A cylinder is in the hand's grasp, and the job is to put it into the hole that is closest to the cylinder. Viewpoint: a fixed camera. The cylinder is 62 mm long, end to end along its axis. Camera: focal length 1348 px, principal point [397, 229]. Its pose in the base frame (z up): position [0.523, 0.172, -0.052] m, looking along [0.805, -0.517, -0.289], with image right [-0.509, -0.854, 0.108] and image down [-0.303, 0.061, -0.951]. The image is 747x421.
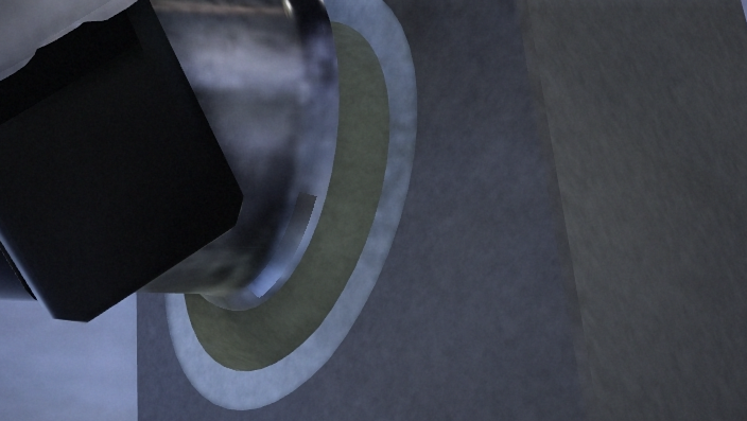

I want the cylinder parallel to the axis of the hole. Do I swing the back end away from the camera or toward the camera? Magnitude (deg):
toward, 0.8°
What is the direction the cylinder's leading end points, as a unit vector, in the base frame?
[0.01, -1.00, -0.08]
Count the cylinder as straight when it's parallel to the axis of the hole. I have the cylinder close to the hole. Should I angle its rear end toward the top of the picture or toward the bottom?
Top
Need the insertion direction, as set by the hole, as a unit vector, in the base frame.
[0.00, -0.96, -0.28]
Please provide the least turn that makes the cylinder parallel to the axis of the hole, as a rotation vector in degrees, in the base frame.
[11, 0, -1]
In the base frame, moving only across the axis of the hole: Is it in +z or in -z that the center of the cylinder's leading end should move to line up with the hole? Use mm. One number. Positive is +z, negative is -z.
-6
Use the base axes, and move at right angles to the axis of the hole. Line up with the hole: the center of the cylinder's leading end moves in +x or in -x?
-x
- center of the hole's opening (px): [275, 193]
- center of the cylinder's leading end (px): [247, 132]
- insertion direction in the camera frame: [0.79, 0.21, 0.58]
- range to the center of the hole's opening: 16.0 cm
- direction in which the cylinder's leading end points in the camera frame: [0.83, 0.02, 0.55]
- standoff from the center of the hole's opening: 5 mm
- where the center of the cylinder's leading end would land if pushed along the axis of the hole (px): [286, 143]
